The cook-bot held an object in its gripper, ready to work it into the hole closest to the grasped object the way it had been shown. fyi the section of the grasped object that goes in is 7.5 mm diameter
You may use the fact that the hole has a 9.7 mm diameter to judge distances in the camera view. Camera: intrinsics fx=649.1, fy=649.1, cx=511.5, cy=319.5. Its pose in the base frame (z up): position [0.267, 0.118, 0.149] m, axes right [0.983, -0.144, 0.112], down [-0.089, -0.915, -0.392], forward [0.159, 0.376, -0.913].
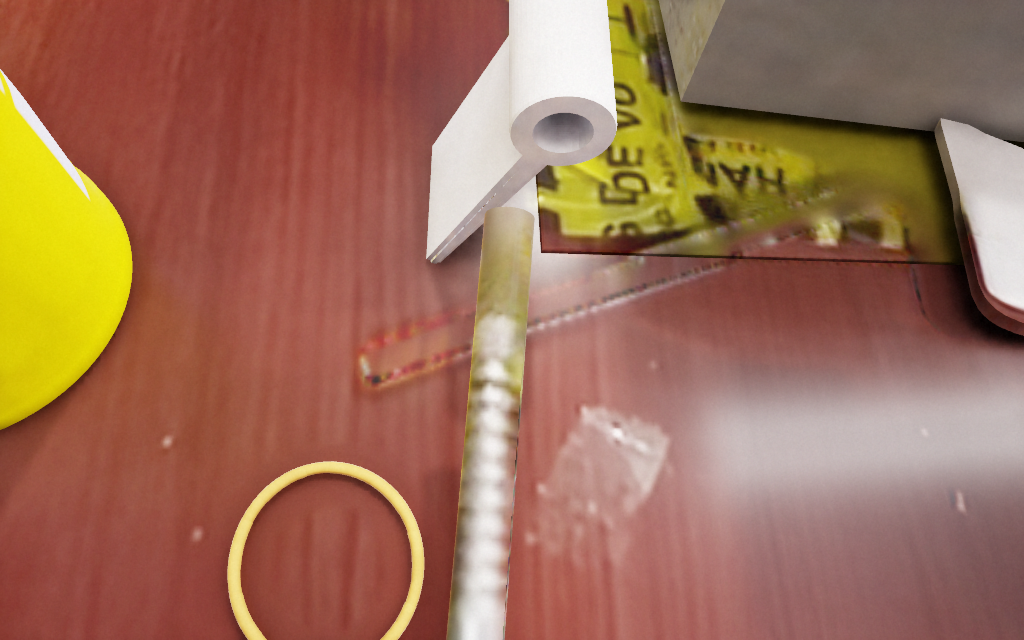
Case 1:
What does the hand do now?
Tilt the object's back end 4.6° right and 8.6° closer to the camera, pivoting on its leading end. Shift the object 8.4 mm right and 1.2 mm farther from the camera. Then push it straight in.
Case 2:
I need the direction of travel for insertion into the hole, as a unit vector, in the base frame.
[0.14, 0.99, 0.00]
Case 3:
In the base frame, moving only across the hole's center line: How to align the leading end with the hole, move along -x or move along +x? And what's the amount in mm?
8.4 mm +x
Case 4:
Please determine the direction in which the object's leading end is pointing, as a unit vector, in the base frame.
[0.19, 0.97, 0.16]
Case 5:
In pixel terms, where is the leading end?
(509,217)
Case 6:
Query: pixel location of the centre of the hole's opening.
(563,133)
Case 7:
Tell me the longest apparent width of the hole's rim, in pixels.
62
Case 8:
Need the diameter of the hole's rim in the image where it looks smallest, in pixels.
40
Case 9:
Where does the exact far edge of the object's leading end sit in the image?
(511,227)
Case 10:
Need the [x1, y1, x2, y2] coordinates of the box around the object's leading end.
[484, 206, 534, 227]
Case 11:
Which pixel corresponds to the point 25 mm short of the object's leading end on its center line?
(497,385)
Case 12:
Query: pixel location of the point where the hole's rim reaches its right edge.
(594,132)
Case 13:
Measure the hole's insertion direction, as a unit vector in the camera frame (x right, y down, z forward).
[0.00, -0.92, 0.39]
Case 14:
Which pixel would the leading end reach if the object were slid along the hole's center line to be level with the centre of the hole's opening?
(509,130)
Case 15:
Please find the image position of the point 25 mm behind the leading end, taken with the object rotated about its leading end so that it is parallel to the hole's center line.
(510,379)
